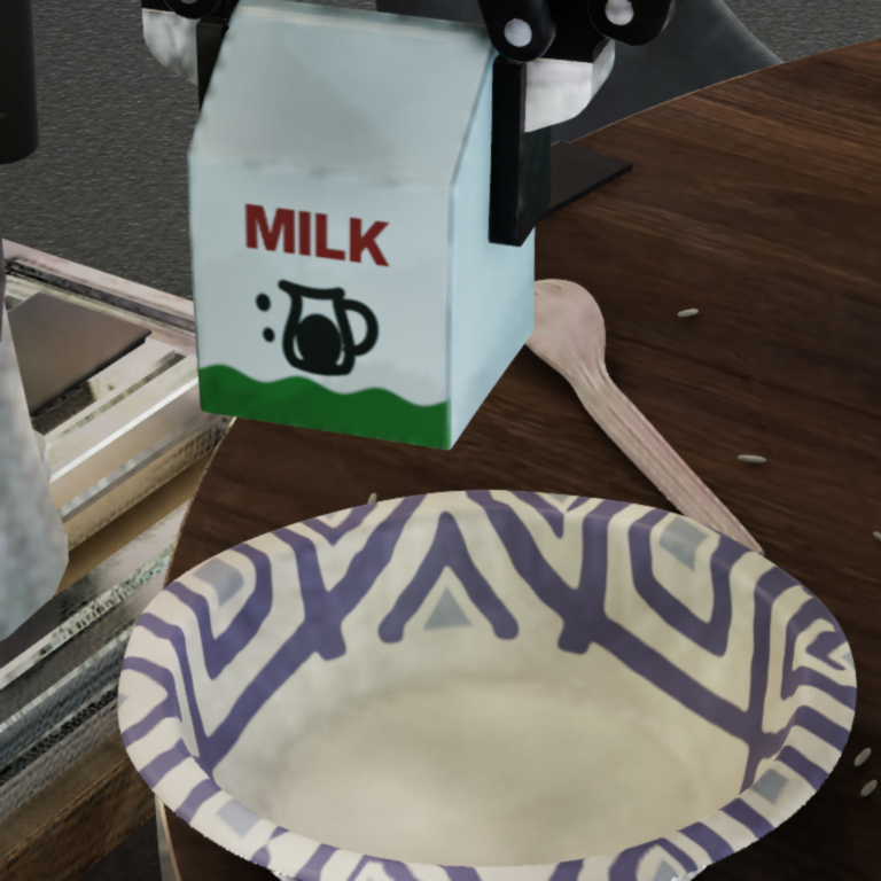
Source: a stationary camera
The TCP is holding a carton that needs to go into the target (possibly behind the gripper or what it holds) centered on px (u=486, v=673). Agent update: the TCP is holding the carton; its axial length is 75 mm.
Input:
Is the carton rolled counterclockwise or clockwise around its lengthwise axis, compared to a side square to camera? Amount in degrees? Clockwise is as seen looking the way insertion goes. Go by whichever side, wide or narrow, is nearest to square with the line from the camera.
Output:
clockwise, 21°
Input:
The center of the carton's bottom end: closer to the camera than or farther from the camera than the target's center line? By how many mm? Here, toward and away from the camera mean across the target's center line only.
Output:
closer, 1.4 mm
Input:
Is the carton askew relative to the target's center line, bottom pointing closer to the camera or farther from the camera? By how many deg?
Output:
0°
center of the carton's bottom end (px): [369, 375]
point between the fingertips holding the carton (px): [379, 217]
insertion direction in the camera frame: [0.01, 0.87, 0.50]
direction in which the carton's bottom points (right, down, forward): [0.00, 0.87, 0.49]
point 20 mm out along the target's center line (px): [486, 590]
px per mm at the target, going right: 4.9
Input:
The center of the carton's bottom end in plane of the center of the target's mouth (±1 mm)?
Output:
no
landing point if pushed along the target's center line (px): [376, 678]
